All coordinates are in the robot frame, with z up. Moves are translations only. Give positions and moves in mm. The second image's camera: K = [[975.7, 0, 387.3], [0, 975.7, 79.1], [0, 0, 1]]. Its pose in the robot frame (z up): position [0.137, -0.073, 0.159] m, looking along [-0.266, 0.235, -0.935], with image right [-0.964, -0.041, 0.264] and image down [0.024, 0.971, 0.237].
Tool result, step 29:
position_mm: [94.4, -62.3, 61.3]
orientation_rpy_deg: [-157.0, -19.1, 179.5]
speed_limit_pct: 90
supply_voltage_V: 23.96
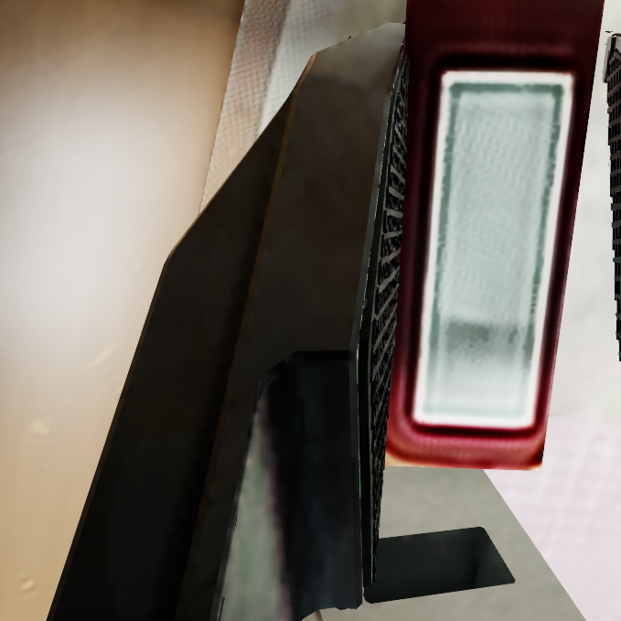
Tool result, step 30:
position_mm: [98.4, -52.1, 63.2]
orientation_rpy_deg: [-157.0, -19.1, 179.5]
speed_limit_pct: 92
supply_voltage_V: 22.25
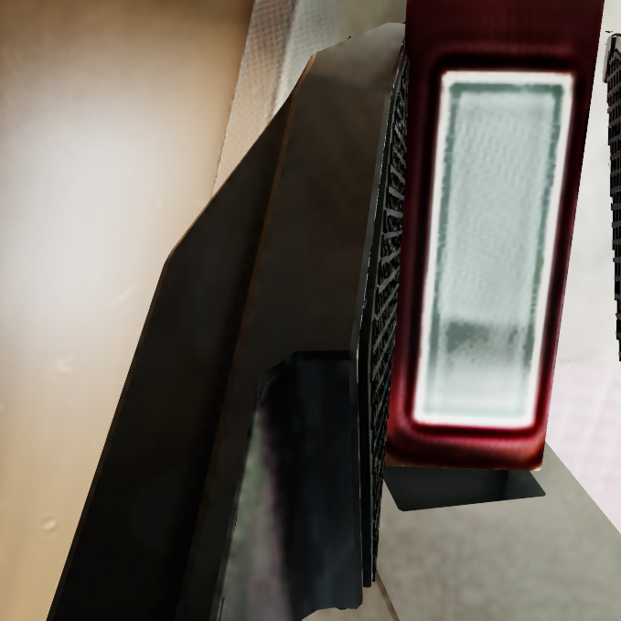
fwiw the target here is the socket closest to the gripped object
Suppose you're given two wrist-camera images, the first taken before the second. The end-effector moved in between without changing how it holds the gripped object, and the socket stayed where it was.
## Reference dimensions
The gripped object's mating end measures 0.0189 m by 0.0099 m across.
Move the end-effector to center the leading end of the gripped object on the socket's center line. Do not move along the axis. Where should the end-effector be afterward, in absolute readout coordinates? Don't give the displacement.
[98.0, -52.1, 63.0]
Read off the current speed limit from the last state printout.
92%
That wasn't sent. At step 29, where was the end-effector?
[94.4, -62.3, 61.3]
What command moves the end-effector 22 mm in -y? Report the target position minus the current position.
[0.0, -22.0, 0.0]
